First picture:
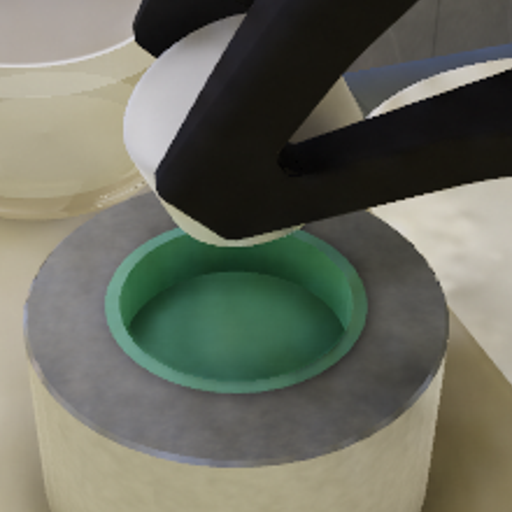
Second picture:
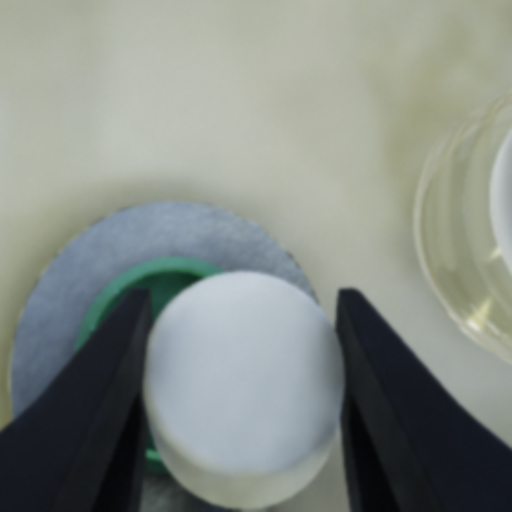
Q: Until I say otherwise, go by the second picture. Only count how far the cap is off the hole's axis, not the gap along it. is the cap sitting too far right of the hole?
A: yes
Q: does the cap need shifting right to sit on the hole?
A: no
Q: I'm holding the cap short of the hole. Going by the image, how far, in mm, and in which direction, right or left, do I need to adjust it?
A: 10.1 mm, left
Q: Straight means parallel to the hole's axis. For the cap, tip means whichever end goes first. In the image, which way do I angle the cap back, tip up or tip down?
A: Tip up
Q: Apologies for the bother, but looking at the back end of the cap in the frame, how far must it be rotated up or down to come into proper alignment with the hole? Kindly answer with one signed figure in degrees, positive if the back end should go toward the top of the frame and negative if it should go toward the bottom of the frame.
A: -25°
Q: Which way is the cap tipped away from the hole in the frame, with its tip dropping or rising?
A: dropping
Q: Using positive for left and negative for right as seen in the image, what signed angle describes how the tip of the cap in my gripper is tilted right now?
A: -9°
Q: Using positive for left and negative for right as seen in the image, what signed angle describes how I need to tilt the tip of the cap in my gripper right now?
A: 9°
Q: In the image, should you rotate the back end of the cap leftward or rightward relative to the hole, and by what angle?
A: Rightward, 9°
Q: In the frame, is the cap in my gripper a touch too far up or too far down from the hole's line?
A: down
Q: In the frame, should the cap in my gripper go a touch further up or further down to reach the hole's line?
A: up
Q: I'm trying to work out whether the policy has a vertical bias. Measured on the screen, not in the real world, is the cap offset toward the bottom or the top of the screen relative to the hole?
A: Bottom
